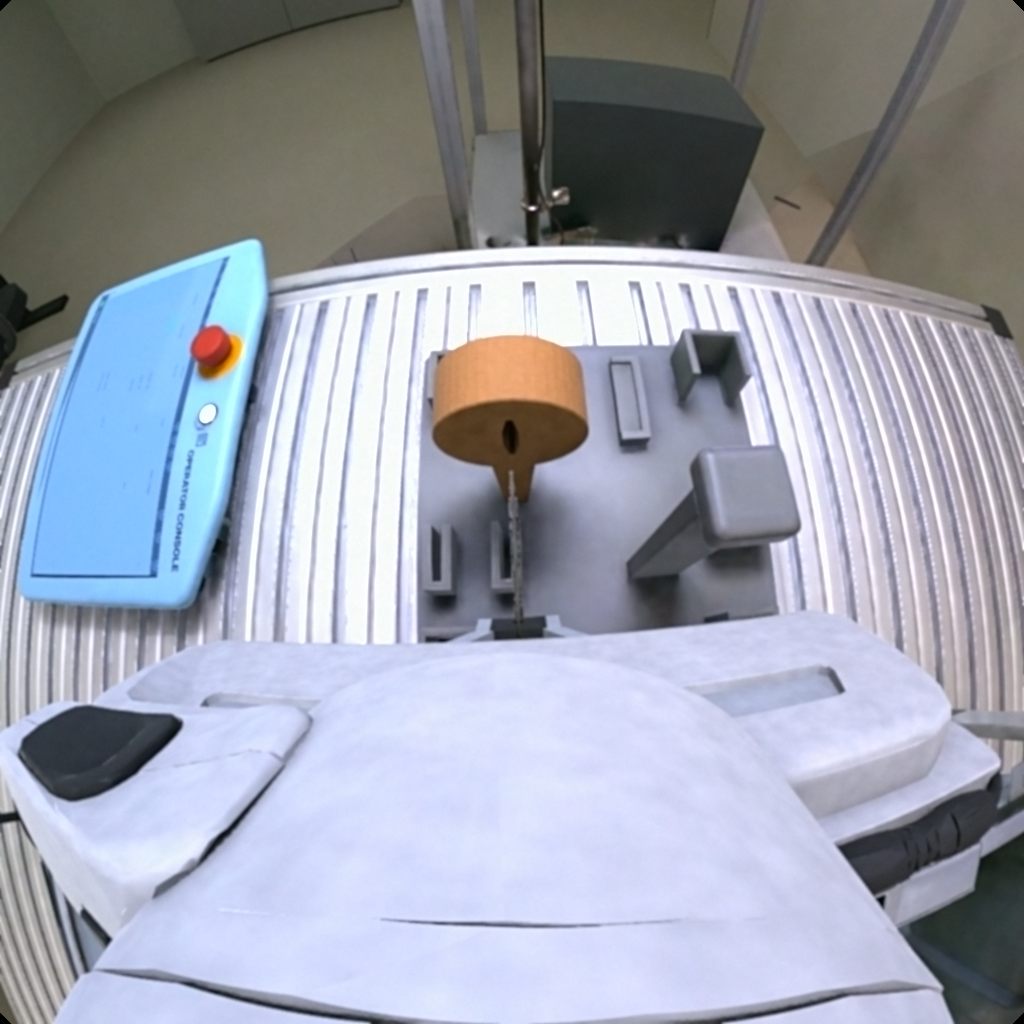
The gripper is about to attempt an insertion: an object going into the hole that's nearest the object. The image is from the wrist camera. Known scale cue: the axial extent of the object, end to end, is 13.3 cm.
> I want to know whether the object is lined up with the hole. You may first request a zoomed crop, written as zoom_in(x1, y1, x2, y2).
zoom_in(360, 310, 700, 650)
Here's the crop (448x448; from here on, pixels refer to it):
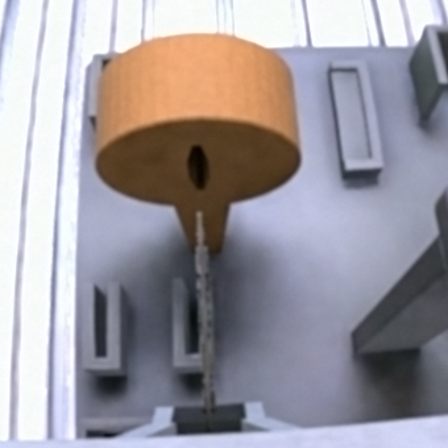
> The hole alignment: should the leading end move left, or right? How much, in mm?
0 mm
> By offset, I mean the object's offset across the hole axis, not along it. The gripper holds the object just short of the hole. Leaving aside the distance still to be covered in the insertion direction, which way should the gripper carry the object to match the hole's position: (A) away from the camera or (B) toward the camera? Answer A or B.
B
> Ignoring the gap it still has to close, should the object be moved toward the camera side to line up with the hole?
Yes
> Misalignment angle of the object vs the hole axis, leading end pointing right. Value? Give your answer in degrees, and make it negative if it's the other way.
-1
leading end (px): (201, 228)
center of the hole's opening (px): (198, 169)
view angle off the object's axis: 70 degrees
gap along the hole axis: 14 mm
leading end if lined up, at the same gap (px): (199, 211)
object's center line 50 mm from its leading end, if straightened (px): (206, 384)
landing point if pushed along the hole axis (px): (199, 188)
